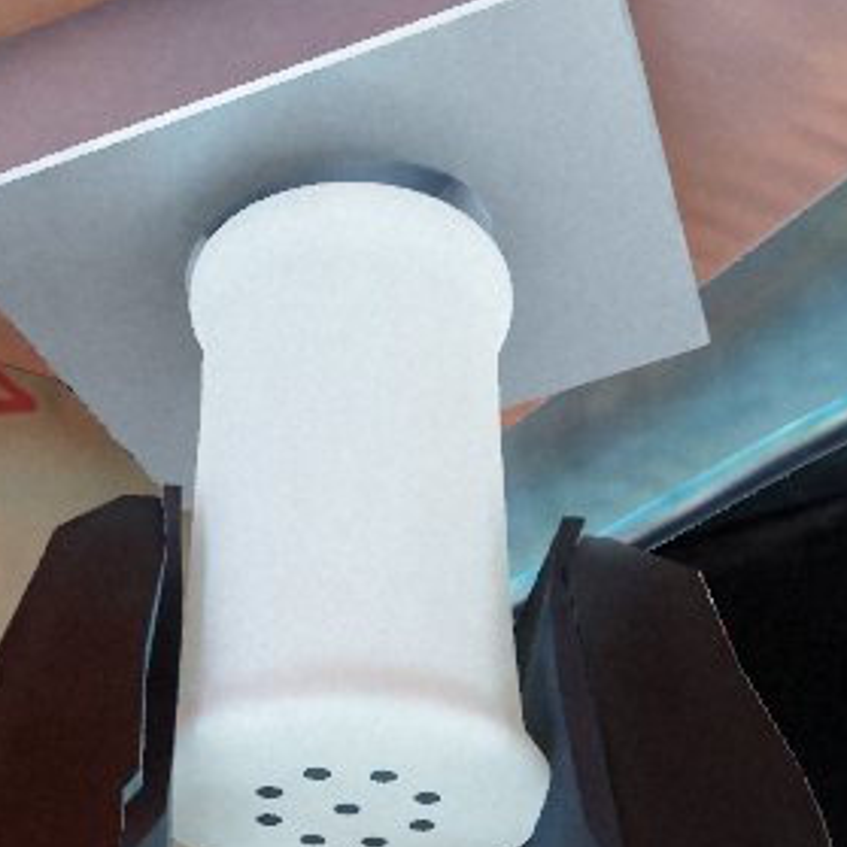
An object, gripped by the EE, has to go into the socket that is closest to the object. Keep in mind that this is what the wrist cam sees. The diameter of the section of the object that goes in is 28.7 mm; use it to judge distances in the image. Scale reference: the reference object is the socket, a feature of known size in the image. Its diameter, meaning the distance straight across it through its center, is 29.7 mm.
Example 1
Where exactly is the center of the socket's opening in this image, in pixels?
(339, 263)
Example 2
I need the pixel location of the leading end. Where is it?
(350, 289)
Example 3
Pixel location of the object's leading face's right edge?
(510, 274)
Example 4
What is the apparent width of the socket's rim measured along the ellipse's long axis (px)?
311 px
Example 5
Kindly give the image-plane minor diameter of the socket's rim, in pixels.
183 px
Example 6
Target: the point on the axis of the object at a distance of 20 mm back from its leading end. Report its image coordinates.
(349, 471)
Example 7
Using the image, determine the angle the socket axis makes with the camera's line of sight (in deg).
54°
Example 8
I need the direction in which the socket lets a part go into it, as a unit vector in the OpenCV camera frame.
[-0.16, -0.81, 0.57]
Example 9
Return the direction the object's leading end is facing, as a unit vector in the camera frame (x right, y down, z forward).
[0.03, -0.77, 0.64]
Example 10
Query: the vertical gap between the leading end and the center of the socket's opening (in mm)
7.7 mm
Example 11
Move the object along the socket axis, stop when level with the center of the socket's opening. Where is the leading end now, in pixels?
(335, 223)
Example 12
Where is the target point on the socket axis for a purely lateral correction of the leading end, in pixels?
(354, 328)
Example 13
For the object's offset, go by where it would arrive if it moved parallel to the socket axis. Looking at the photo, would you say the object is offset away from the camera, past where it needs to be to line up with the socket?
No
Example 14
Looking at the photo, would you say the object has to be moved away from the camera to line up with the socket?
Yes
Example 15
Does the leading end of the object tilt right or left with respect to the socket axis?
right
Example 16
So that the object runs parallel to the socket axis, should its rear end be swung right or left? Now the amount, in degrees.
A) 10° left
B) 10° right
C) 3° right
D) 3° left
B
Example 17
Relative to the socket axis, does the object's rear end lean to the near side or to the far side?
near side
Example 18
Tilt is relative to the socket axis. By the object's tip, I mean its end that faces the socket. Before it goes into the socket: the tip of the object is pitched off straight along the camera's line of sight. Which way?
Away from the lens
